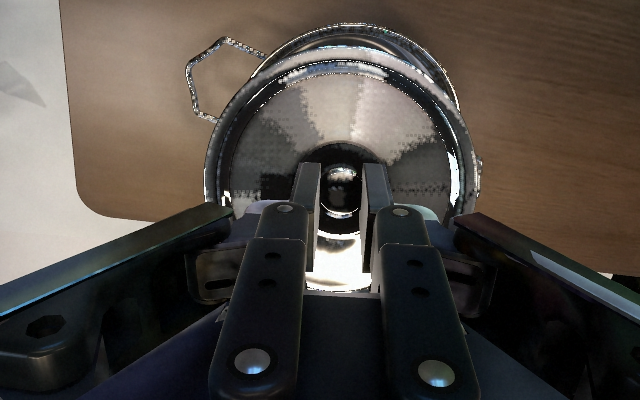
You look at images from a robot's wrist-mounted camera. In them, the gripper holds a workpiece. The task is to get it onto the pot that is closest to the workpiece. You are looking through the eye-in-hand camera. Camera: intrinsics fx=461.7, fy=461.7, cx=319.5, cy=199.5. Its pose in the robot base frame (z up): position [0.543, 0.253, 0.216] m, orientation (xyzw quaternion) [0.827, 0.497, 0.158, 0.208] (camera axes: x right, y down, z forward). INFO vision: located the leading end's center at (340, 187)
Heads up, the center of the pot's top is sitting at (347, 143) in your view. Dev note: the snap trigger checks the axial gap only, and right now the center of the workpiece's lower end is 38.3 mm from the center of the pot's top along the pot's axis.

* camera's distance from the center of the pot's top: 20.3 cm
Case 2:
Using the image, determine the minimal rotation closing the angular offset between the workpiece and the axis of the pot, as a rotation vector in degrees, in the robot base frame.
[5, 18, 0]
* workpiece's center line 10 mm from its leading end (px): (341, 192)
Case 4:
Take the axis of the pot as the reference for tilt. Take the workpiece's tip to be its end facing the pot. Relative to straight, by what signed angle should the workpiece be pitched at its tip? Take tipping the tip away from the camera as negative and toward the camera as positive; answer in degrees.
+19°
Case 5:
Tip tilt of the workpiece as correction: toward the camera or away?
As correction, the tip should be tilted 19° toward the camera.
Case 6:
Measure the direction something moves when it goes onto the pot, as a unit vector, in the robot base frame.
[0.00, 0.00, -1.00]
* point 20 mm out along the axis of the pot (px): (353, 163)
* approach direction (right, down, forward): [-0.05, -0.50, 0.86]
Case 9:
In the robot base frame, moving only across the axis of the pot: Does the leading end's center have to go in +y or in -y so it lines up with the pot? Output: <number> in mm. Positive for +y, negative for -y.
+6.6
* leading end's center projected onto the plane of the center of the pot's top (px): (331, 145)
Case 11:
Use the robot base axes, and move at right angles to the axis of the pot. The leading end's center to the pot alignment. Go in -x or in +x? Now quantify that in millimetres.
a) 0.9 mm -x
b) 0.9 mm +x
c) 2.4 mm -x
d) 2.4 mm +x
d
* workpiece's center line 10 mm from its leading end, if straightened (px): (342, 201)
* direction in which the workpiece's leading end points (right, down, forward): [0.01, -0.20, 0.98]
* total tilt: 19°
